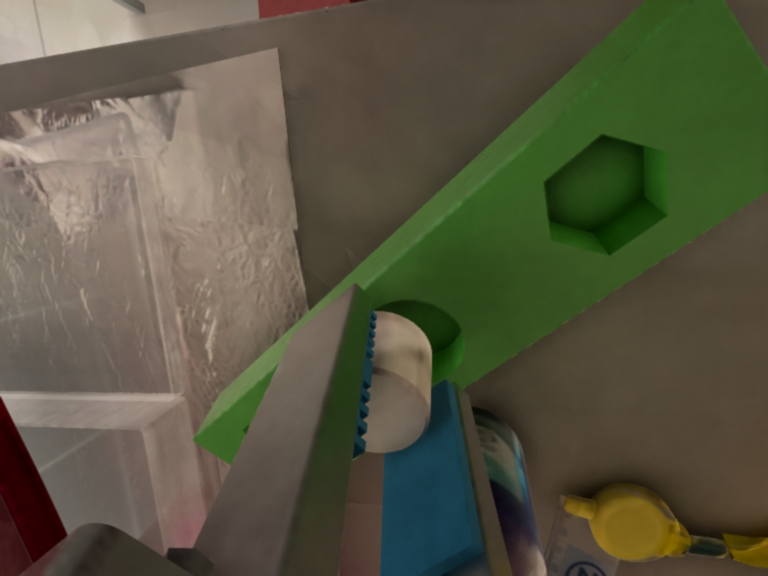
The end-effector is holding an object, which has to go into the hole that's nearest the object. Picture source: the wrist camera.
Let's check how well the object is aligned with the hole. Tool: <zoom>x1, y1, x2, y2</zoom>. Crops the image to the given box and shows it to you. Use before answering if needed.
<zoom>240, 210, 550, 520</zoom>
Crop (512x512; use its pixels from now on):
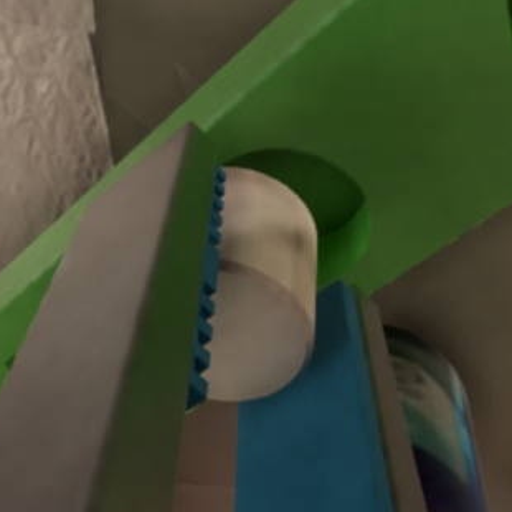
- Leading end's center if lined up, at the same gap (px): [281, 253]
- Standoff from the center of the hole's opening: 8 mm
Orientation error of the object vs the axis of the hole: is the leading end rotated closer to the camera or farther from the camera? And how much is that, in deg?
0.3 degrees farther
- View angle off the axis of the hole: 37.4 degrees
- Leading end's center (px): [235, 235]
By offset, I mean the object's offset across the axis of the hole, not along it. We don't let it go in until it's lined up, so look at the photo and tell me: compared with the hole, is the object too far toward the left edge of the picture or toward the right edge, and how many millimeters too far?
Toward the left edge, 8 mm
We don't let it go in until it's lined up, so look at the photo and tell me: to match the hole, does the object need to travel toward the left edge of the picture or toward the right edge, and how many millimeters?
Toward the right edge, 8 mm
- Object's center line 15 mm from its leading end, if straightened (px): [224, 299]
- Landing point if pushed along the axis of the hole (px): [241, 205]
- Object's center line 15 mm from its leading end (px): [224, 298]
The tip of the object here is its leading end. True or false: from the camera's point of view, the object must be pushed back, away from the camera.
True
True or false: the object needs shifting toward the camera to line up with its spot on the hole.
False
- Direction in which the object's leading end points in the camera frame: [0.11, -0.50, 0.86]
